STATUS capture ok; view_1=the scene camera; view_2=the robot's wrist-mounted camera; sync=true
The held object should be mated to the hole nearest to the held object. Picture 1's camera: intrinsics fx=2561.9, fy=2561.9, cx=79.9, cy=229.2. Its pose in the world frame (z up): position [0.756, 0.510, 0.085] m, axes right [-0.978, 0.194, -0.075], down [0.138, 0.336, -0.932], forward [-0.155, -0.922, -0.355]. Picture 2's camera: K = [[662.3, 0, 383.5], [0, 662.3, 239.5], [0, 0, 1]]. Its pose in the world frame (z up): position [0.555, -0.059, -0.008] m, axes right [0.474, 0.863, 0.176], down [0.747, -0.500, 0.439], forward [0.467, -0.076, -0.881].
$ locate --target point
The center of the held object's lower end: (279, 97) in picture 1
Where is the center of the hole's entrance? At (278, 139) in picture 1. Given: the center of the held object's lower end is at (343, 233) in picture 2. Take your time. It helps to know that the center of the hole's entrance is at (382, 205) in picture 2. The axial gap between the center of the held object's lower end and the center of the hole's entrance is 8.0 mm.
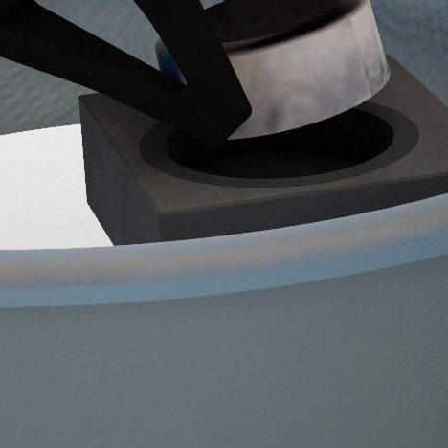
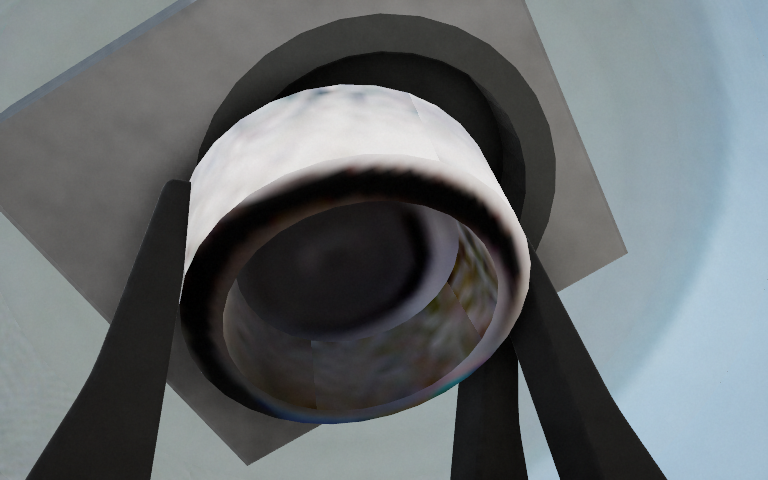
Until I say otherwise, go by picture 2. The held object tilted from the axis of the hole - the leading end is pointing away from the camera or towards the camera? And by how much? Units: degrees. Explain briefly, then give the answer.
If it were straight, the held object would be seen about 27° from end-on
It's seen about 37° from end-on
Its rear end leans 37 - 27 = 10° away from the camera, so its leading end points towards the camera
Answer: 10° towards
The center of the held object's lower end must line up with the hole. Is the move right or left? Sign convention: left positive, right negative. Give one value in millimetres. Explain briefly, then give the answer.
Leading end at (343, 233), hole at (382, 205)
Gap along the axis ≈ 8.0 mm
Pushed straight in, it lands at (337, 215)
Its miss has a component of 45.2 px left
Scale that way ≈ 5.34 px/mm
Offset = 45.2 / 5.34 = 8.5 mm
Answer: -8.5
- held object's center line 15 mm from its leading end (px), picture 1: (265, 40)
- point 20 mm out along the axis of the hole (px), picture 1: (274, 61)
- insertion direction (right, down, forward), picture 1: [0.08, 0.93, 0.36]
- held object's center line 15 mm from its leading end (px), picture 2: (357, 288)
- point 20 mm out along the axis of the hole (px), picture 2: (403, 253)
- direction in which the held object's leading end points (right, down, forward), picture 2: [-0.20, -0.59, 0.79]
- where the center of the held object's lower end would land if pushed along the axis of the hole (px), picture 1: (280, 127)
